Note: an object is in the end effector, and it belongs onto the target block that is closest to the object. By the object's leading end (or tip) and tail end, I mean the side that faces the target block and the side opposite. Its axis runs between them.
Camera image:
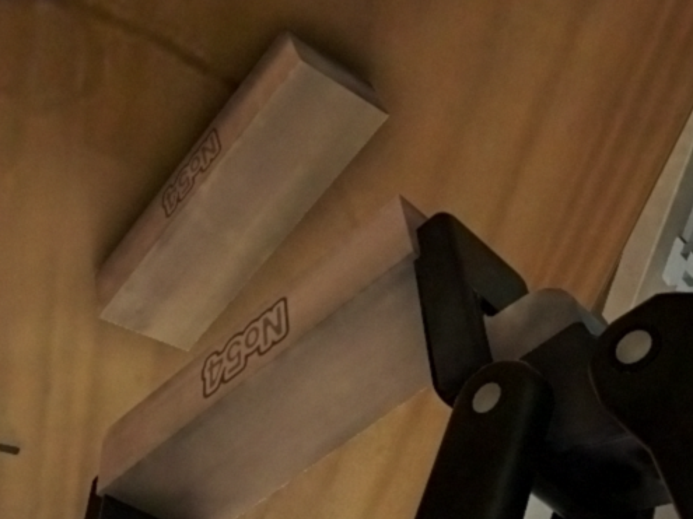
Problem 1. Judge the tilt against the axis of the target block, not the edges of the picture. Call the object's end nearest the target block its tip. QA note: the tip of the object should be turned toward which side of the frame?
Left
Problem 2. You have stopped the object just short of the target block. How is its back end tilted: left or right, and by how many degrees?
Left, 9°
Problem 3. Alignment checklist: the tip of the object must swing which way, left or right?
left
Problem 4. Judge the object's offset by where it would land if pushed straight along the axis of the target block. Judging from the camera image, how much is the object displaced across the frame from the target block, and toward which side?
1.9 mm toward the right
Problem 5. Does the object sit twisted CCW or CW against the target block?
It sits twisted 7° CW.
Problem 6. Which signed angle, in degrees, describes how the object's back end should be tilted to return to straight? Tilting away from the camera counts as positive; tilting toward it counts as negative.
+2°
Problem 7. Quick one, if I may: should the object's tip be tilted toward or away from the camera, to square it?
Toward
